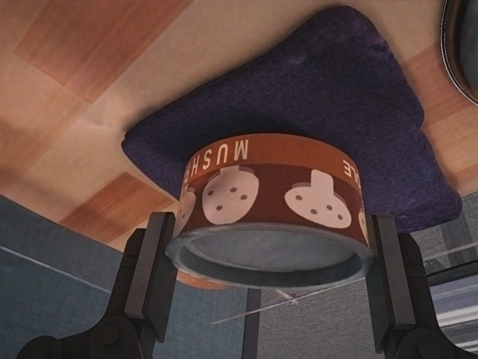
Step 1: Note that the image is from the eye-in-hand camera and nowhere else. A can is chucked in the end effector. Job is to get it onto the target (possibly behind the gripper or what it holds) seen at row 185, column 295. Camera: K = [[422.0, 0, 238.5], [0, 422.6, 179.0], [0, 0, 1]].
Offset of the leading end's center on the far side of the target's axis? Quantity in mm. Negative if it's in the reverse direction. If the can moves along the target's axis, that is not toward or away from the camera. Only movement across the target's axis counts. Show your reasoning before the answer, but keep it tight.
Leading end at (270, 180), target at (295, 185)
Gap along the axis ≈ 8.7 mm
Pushed straight on, it lands at (271, 162)
Its miss has a component of 22.2 px towards the camera
Scale that way ≈ 1.71 px/mm
Offset = 22.2 / 1.71 = 13.0 mm
=> -13.0
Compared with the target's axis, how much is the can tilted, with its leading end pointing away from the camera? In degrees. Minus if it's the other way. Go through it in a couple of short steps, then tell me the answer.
If it were straight, the can would be seen about 50° from end-on
It's seen about 62° from end-on
Its back end leans 62 - 50 = 12° away from the camera, so its leading end points towards the camera
=> -12
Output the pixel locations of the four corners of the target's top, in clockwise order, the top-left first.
(103, 142), (372, 8), (466, 223), (258, 272)
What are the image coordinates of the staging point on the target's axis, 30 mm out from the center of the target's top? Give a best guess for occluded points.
(295, 252)
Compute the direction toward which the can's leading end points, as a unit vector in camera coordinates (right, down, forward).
[0.07, -0.88, 0.47]
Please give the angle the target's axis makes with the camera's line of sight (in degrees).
51
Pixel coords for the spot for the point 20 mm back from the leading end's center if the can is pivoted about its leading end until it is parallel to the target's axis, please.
(268, 227)
